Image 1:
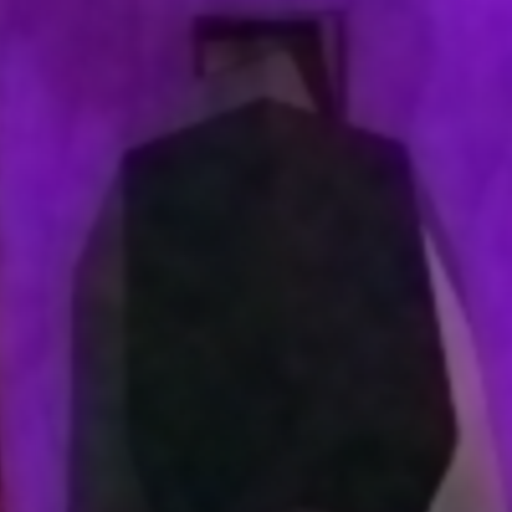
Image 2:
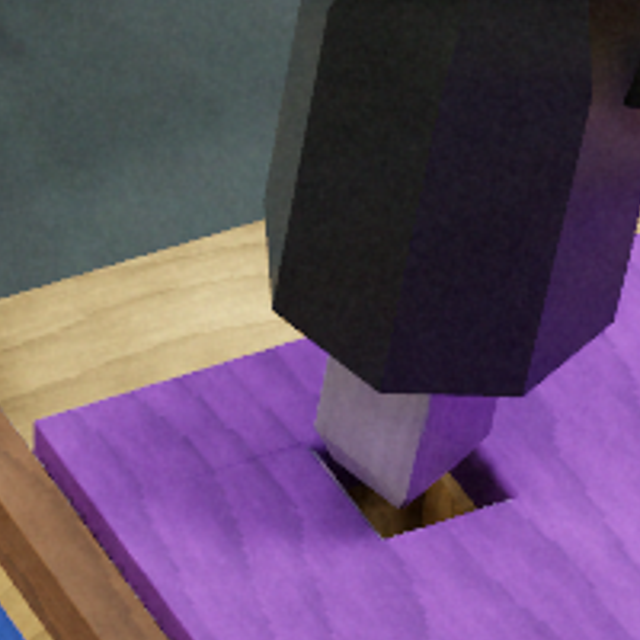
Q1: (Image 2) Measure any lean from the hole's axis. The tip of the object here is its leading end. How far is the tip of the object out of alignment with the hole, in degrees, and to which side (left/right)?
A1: 6 degrees, left
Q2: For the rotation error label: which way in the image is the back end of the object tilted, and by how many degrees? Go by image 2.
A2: Right, 6°
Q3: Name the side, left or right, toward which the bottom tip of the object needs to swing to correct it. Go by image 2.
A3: right
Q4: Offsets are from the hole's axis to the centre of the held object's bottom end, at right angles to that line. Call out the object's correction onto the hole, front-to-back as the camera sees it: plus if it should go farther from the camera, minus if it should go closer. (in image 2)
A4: +1.0 mm
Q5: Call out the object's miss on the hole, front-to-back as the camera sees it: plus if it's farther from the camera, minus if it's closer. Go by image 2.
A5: -1.0 mm
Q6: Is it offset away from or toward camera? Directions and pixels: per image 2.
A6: Toward
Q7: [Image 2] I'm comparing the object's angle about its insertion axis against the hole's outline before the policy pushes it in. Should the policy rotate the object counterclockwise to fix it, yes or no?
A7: No.
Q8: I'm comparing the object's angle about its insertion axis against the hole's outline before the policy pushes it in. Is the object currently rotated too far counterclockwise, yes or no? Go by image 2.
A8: Yes.
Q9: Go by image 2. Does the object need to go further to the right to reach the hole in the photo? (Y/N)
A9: Y
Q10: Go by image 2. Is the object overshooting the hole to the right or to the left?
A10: left
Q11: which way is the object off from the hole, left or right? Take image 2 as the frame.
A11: left
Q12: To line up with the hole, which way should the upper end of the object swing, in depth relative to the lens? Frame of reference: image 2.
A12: Away from the lens
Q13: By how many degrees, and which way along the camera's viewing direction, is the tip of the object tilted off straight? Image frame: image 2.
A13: 10° away from the camera
